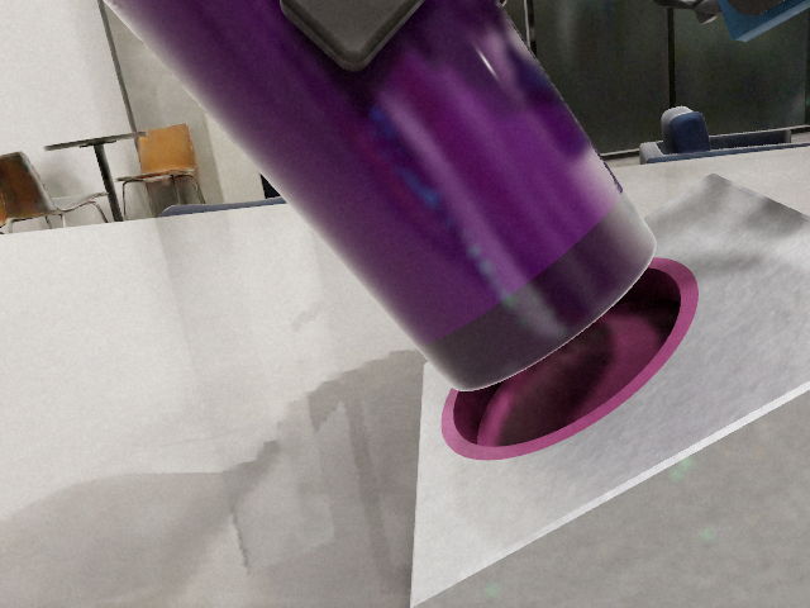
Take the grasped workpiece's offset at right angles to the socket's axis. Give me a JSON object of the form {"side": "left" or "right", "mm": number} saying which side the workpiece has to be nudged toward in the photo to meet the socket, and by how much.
{"side": "left", "mm": 4.2}
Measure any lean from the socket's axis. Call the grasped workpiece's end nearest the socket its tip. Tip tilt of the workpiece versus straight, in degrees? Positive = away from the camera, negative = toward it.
-10°
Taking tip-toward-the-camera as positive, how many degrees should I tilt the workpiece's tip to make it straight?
-10 degrees
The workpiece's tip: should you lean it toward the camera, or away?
away
